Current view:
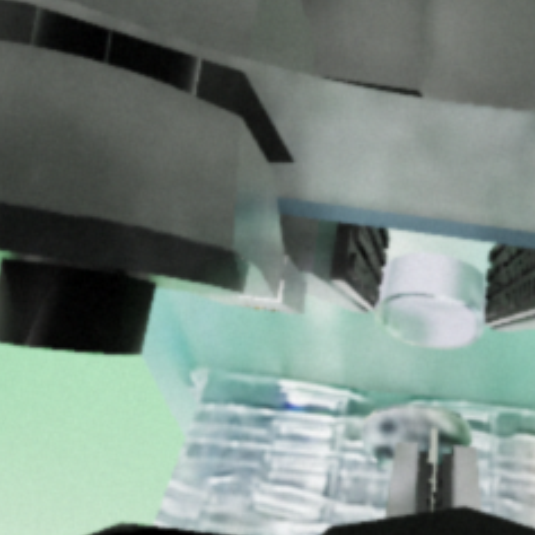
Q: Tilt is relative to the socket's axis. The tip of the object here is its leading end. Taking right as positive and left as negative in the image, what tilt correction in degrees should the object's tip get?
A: 3.4°

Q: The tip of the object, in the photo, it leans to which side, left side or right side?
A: left

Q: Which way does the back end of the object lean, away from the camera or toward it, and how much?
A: Toward the camera, 14.6 degrees.

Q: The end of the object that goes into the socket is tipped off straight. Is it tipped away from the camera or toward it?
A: away

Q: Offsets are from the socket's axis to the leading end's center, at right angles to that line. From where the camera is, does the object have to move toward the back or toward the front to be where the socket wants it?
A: front

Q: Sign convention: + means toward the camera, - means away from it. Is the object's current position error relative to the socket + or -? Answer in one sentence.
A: The error is -.
